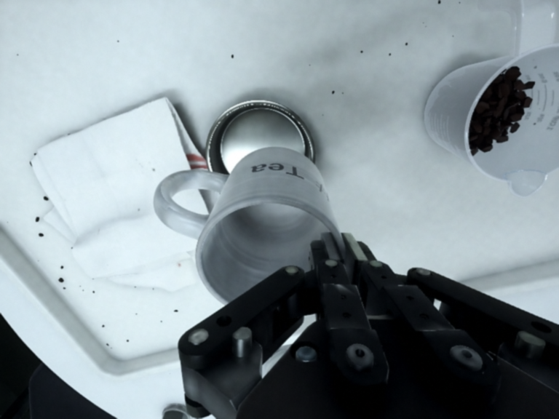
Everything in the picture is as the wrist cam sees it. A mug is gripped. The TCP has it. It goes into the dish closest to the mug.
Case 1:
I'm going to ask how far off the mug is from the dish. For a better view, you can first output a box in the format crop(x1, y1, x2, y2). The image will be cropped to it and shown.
crop(110, 50, 390, 330)
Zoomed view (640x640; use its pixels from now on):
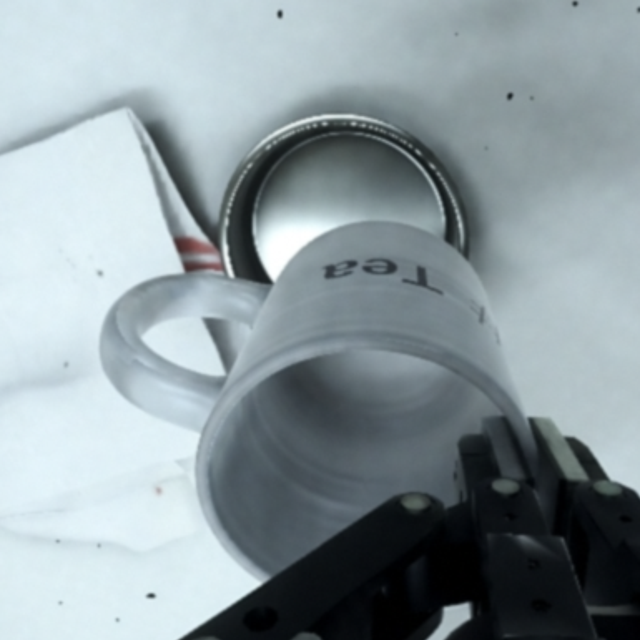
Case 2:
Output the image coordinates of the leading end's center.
(378, 328)
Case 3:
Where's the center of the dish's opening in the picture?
(343, 248)
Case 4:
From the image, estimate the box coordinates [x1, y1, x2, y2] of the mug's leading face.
[268, 219, 489, 422]
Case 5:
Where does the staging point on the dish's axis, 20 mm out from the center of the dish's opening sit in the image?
(337, 262)
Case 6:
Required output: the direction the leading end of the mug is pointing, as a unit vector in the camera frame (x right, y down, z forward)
[0.02, -0.46, 0.89]
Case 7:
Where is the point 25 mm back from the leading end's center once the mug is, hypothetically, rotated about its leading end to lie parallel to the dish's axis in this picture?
(375, 356)
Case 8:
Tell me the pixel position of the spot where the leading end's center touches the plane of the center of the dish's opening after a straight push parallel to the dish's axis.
(381, 305)
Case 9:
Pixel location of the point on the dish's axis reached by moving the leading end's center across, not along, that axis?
(336, 266)
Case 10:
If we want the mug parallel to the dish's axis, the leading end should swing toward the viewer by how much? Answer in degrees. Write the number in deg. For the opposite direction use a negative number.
-3
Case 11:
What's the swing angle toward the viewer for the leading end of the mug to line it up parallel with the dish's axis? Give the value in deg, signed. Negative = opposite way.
-3
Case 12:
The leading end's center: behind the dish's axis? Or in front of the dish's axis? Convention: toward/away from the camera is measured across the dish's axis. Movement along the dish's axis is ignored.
Behind
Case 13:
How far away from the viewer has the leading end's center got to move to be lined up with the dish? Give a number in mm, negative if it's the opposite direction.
-19.2
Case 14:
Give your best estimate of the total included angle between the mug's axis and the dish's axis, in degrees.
3
